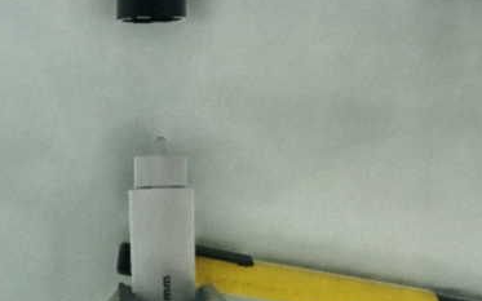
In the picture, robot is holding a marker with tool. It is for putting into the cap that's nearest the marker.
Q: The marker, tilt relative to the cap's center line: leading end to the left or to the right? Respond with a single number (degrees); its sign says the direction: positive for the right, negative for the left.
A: -1
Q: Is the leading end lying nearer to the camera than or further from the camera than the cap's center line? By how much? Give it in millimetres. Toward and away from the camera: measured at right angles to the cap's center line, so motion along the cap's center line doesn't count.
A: Hard to tell from this view: somewhere between 9.0 mm nearer and 6.0 mm further. I'd look again from closer, or from another side.
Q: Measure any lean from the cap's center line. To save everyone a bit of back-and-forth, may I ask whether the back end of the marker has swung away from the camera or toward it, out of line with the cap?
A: Toward
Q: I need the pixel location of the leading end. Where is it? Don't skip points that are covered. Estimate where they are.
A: (160, 136)
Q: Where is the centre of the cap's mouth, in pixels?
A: (151, 20)
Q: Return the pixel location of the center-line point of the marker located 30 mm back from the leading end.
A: (164, 258)
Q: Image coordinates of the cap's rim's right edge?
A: (182, 19)
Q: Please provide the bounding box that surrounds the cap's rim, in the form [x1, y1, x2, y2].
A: [121, 17, 182, 22]
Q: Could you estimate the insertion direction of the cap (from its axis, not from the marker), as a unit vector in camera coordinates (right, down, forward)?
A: [-0.03, -0.97, -0.24]
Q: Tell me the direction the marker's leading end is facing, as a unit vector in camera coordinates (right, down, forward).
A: [-0.03, -1.00, 0.01]
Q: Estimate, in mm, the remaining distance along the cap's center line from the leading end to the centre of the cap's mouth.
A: 26.9 mm
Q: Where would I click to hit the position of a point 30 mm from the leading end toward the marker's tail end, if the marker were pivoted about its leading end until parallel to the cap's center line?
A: (162, 253)
